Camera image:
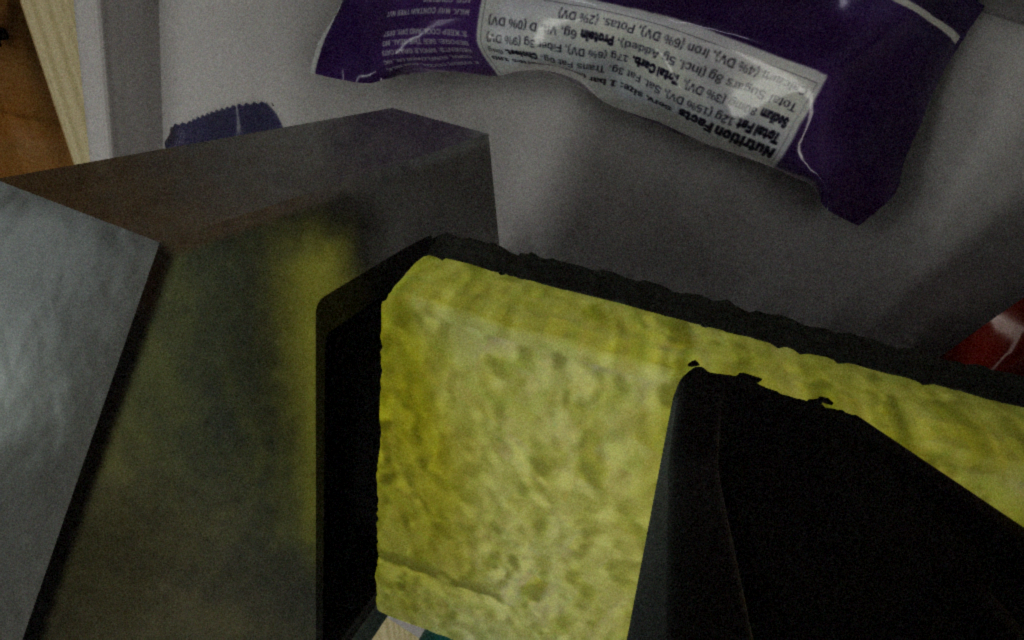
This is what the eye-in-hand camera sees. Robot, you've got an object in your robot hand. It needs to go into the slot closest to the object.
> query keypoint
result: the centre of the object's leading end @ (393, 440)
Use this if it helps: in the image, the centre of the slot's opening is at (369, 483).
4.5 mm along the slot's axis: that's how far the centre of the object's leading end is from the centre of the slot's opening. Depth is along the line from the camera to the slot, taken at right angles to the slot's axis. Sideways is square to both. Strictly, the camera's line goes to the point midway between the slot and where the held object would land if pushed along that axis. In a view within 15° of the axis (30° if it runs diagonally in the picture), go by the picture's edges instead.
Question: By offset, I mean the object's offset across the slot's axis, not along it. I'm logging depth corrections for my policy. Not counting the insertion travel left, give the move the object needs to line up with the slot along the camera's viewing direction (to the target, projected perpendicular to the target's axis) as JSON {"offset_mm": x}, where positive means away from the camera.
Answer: {"offset_mm": 10}

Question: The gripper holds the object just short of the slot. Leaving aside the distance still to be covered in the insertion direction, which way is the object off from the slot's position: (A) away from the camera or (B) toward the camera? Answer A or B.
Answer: B

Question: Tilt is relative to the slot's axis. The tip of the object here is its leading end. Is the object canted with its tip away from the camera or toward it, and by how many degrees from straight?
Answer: Tip toward the camera, 5°

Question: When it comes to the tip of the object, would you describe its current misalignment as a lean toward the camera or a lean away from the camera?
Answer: Toward

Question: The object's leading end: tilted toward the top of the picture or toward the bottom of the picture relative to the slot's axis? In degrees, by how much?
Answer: 6° down

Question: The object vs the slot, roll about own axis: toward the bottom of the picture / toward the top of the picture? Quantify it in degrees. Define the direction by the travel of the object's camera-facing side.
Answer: 4° down
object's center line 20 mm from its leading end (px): (508, 476)
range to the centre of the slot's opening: 11.1 cm
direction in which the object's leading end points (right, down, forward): [-0.95, -0.26, 0.15]
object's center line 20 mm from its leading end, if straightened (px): (502, 488)
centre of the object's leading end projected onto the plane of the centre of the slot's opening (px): (370, 430)
